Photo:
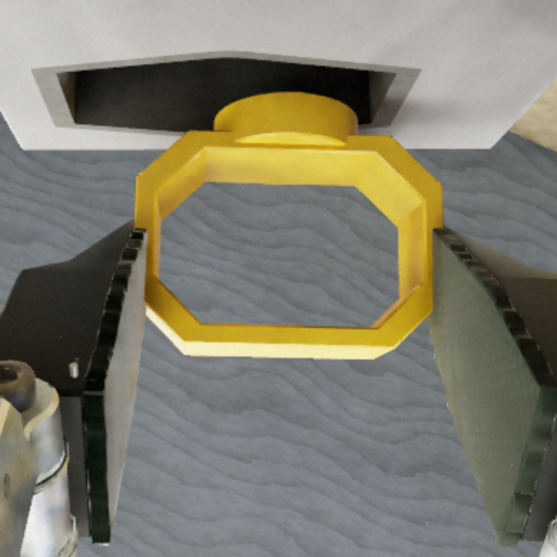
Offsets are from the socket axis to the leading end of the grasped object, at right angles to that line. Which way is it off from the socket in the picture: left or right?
Right

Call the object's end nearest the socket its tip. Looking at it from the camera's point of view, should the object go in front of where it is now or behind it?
front

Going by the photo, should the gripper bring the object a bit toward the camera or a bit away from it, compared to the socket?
A bit toward the camera, 6 mm.

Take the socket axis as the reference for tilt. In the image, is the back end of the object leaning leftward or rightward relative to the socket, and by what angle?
Leftward, 2°

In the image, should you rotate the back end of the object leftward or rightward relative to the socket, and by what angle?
Rightward, 2°
